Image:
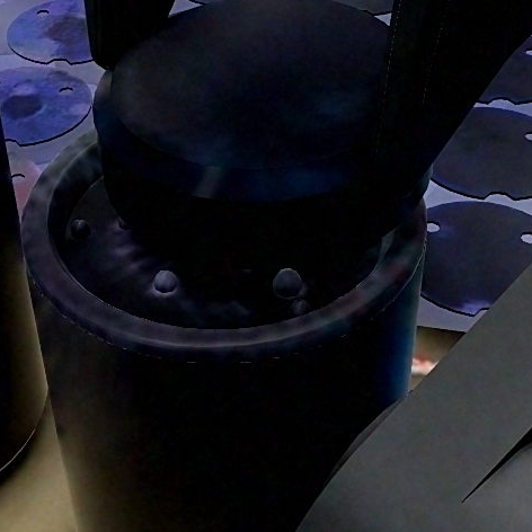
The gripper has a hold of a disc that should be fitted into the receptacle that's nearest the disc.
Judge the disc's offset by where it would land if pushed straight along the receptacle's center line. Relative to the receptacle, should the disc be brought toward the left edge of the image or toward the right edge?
It should be brought toward the left edge.
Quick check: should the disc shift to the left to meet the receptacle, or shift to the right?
It should shift to the left.
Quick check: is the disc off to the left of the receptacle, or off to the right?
It's off to the right.
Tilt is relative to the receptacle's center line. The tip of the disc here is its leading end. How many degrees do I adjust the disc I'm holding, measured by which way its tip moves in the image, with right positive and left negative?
-2°
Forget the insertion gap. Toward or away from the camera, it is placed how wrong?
Too far away from the camera
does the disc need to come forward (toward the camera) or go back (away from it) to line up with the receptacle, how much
forward, 6.2 mm
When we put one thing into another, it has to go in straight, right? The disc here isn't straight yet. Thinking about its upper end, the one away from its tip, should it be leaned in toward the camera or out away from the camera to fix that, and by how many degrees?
Out away from the camera, 2 degrees.
